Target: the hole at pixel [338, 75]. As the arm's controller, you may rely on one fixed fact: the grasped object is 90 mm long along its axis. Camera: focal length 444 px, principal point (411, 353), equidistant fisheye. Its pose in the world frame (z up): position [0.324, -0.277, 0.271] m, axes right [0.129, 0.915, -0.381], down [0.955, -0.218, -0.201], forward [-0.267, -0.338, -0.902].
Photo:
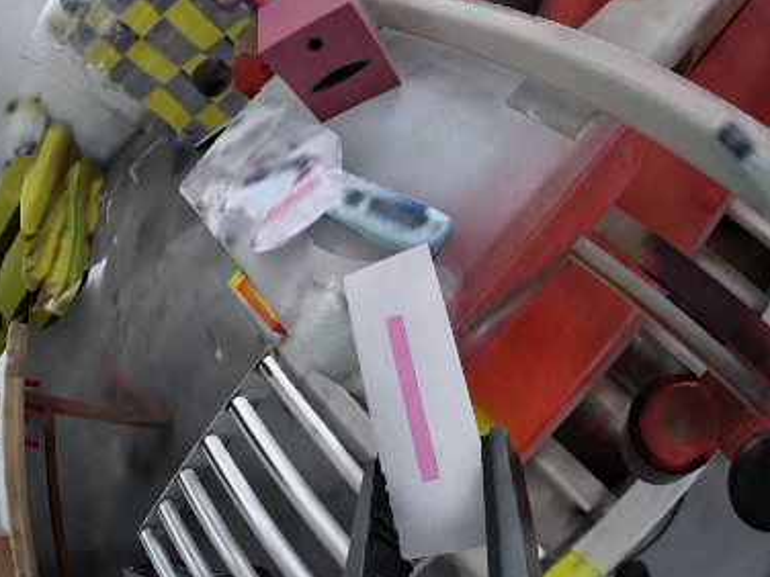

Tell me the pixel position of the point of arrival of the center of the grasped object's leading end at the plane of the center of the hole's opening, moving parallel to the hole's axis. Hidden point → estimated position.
(335, 61)

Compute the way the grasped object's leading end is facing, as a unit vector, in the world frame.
[-1.00, -0.10, 0.01]

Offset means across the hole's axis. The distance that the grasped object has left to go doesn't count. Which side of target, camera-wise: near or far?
Near.

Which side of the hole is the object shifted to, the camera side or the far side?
The camera side, 9.2 mm.

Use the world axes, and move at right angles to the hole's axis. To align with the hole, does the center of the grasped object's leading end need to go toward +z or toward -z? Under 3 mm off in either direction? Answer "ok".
-z

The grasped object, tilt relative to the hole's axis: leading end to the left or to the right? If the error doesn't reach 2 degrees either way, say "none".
none

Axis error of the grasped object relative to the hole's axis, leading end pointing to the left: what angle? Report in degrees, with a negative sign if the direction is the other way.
-1

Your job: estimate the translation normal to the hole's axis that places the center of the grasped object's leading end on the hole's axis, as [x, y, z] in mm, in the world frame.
[0.3, -3.1, -8.7]

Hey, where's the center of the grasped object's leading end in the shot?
(383, 259)

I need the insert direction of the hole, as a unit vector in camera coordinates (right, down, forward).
[-0.23, -0.92, 0.30]

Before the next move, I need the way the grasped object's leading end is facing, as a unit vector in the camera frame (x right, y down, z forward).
[-0.22, -0.93, 0.29]

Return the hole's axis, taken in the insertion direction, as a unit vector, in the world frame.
[-0.99, -0.11, 0.00]

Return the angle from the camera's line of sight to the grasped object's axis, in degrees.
61 degrees

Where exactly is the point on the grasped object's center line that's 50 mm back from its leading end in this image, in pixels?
(419, 413)

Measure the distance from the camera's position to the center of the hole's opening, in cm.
22.8 cm
